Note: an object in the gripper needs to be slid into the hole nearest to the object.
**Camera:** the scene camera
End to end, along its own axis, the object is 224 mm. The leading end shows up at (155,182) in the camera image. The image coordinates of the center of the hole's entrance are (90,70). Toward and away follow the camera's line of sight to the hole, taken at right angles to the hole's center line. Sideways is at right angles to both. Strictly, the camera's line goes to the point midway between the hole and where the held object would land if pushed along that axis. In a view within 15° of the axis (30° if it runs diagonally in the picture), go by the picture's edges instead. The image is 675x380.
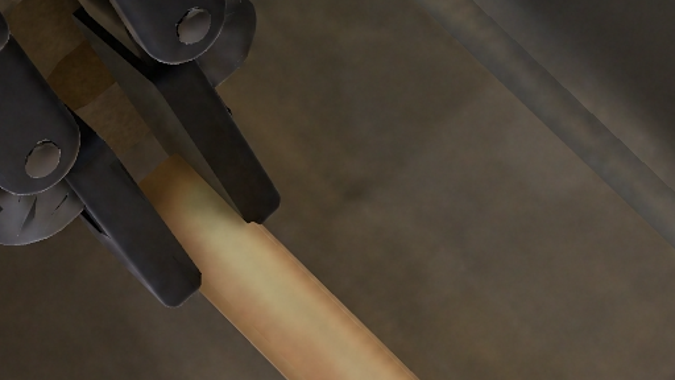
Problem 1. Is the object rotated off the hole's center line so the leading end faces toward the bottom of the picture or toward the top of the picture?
up
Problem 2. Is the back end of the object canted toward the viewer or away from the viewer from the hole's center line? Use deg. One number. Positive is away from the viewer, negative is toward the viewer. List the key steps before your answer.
If it were straight, the object would be seen about 56° from end-on
It's seen about 71° from end-on
Its back end leans 71 - 56 = 15° away from the viewer, so its leading end points toward the viewer
Final answer: 15
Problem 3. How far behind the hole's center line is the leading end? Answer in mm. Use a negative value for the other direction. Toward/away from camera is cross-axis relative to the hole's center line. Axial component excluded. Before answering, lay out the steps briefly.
Leading end at (155,182), hole at (90,70)
Gap along the axis ≈ 17.8 mm
Pushed straight in, it lands at (86,113)
Its miss has a component of 27.9 px away from the viewer
Scale that way ≈ 4.12 px/mm
Offset = 27.9 / 4.12 = 6.8 mm
Final answer: 6.8
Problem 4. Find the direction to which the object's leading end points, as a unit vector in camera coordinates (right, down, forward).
[-0.68, -0.68, 0.27]
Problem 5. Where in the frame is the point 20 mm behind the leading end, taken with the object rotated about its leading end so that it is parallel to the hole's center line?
(239,264)
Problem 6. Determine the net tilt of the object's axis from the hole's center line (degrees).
15 degrees
